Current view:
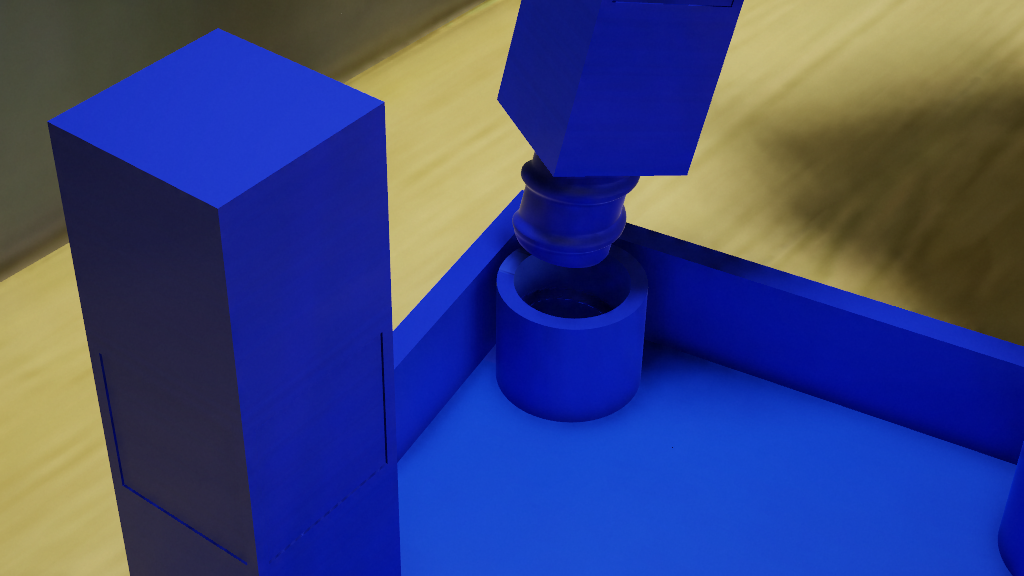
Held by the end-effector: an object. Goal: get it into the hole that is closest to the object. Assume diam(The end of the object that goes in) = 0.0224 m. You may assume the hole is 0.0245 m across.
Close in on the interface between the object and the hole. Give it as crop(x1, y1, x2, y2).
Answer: crop(370, 0, 820, 450)
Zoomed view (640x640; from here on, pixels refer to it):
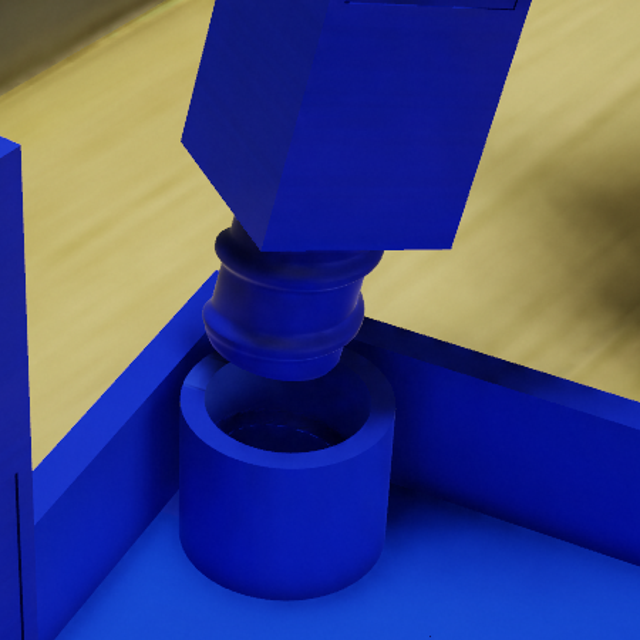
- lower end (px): (270, 343)
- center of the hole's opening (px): (287, 399)
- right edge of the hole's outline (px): (372, 403)
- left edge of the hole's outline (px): (203, 396)
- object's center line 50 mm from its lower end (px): (358, 33)
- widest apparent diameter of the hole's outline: 167 px
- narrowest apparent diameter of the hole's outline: 102 px
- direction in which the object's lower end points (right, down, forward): [-0.22, 0.82, 0.53]
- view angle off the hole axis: 51.9°
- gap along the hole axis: 8.3 mm
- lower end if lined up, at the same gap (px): (289, 354)
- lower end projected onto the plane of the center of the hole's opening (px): (268, 388)
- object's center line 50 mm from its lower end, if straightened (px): (282, 40)
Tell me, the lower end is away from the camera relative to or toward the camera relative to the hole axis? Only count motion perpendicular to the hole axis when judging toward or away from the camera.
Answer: away
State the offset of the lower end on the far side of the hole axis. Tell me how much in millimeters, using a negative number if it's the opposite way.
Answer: 2.6
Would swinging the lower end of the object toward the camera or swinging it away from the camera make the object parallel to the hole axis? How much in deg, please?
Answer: away, 5.8°
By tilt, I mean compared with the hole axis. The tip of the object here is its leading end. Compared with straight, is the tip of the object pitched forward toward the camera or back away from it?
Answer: The tip is pitched forward toward the camera.
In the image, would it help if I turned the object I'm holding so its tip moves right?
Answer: Yes
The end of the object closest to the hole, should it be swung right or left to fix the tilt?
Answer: It should be swung right.
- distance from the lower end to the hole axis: 3.9 mm
